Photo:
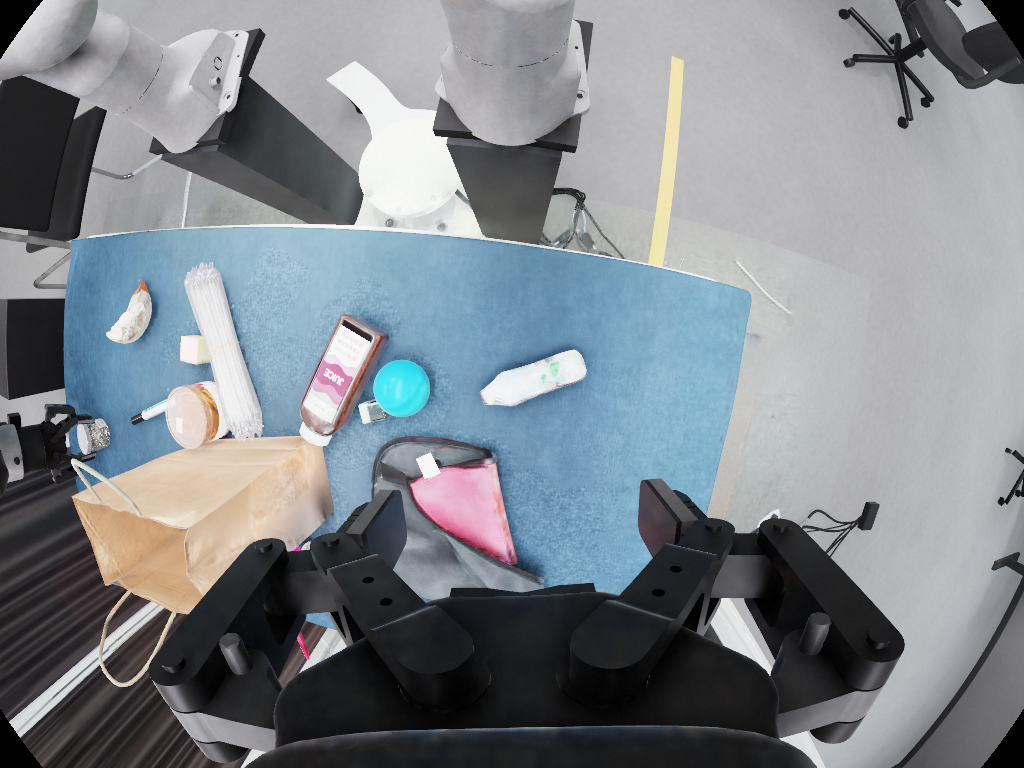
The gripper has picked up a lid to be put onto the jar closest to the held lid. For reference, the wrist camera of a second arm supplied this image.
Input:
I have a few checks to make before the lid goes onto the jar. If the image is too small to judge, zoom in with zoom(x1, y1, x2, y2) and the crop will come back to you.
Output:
zoom(50, 390, 150, 490)
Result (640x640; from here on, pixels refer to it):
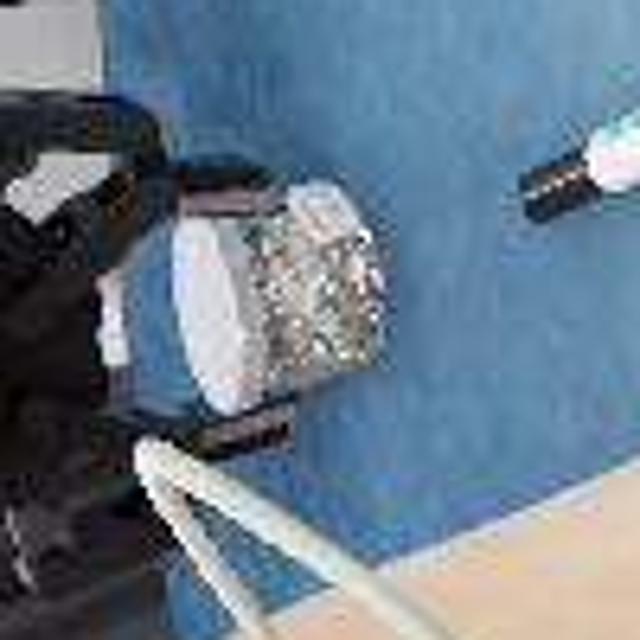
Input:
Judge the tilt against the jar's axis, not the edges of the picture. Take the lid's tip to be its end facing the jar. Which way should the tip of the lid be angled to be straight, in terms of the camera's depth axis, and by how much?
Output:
Away from the camera, 9°
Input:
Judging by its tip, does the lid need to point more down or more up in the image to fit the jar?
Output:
up
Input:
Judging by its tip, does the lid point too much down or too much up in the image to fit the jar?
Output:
down
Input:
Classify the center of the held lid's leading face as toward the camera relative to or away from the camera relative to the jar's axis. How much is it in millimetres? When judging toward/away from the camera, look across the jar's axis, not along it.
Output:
Unclear from this view: somewhere between 11.0 mm toward and 7.0 mm away. I'd look again from closer, or from another side.
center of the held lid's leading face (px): [230, 306]
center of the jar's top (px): [256, 300]
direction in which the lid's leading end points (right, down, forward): [0.18, -0.08, 0.98]
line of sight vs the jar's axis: 60°
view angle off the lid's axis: 70°
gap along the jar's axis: 8.8 mm
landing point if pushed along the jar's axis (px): [252, 299]
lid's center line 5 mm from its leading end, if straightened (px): [217, 310]
